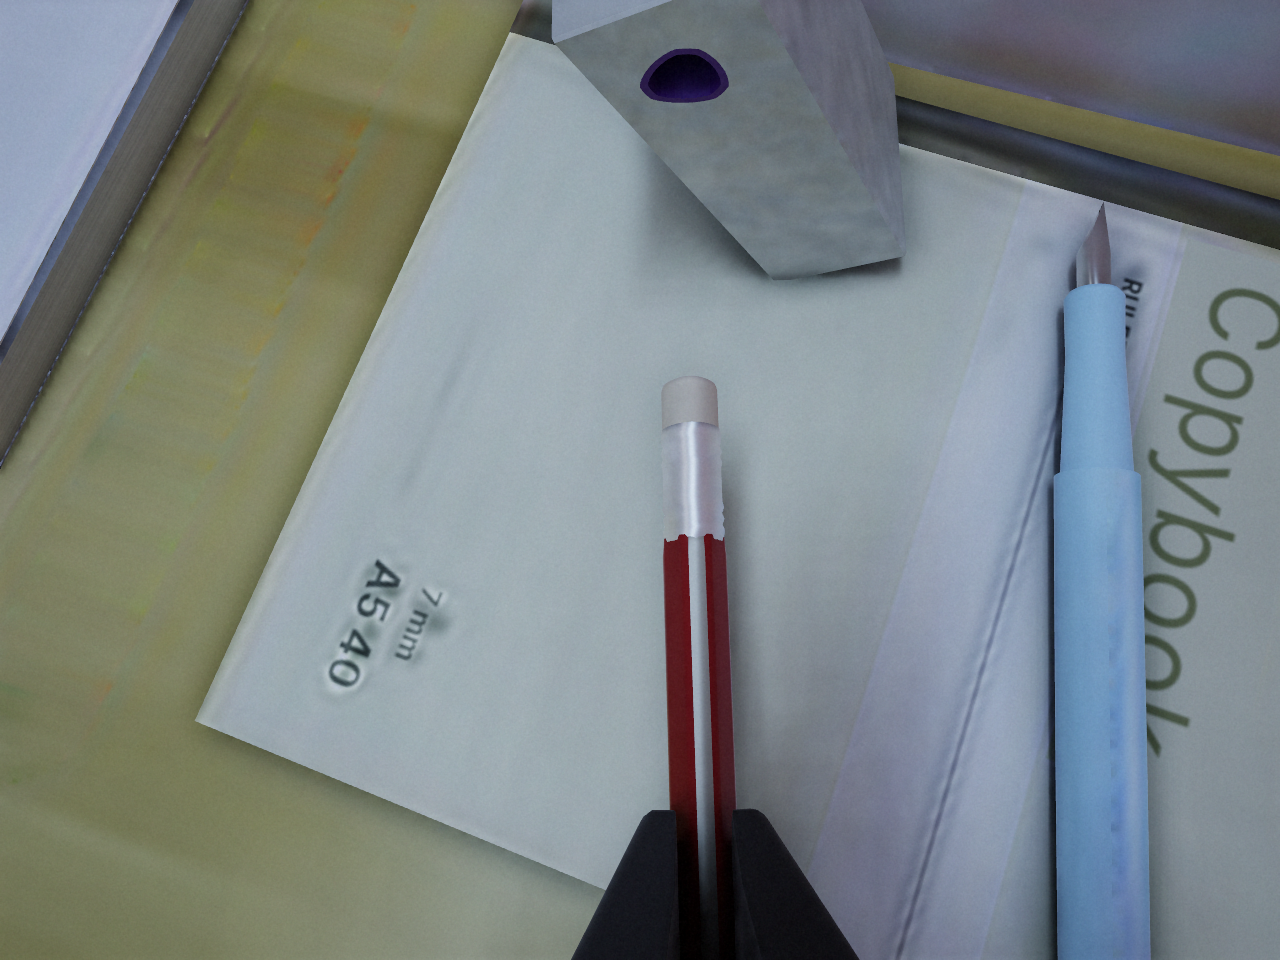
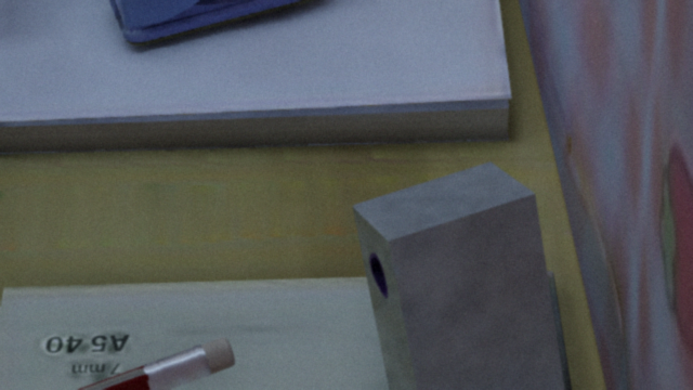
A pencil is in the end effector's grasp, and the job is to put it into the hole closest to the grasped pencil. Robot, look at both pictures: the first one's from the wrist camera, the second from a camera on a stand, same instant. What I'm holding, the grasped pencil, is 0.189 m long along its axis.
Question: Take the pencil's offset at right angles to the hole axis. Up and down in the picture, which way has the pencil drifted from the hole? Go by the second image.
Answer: Down

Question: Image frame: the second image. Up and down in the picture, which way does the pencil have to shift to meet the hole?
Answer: Up

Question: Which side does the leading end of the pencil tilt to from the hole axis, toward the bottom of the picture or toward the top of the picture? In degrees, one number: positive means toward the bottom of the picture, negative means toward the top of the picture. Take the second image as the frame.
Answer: -2

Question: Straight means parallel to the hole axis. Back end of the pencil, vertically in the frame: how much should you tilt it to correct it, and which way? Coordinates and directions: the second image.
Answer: 2°, up

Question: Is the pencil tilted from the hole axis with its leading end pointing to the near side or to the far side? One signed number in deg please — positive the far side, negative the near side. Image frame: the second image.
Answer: -1

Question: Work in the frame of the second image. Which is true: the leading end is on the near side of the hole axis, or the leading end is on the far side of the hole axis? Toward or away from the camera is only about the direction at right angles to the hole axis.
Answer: Far side

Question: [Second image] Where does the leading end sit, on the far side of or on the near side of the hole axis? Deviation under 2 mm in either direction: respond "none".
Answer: Far side

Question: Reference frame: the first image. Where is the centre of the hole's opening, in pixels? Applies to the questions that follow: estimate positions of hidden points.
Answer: (684, 78)

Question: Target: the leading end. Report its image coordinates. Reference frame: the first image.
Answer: (689, 382)

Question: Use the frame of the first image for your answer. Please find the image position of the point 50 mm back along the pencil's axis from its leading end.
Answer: (704, 821)

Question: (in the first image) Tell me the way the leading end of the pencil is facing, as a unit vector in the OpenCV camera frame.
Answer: [-0.02, -0.98, 0.20]

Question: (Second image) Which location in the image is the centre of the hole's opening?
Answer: (378, 274)

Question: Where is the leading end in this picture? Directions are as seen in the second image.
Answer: (230, 349)

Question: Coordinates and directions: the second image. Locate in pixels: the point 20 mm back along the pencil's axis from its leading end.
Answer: (142, 381)

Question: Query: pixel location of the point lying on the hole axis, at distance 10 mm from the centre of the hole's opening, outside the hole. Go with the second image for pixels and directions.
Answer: (335, 288)

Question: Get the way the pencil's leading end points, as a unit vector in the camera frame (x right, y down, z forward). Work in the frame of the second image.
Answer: [0.92, -0.32, 0.23]

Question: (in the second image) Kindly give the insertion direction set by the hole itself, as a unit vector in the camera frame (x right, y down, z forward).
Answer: [0.93, -0.29, 0.24]

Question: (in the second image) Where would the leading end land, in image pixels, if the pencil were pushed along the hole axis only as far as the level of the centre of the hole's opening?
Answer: (379, 300)

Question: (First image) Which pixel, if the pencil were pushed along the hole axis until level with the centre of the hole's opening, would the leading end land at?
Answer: (684, 122)
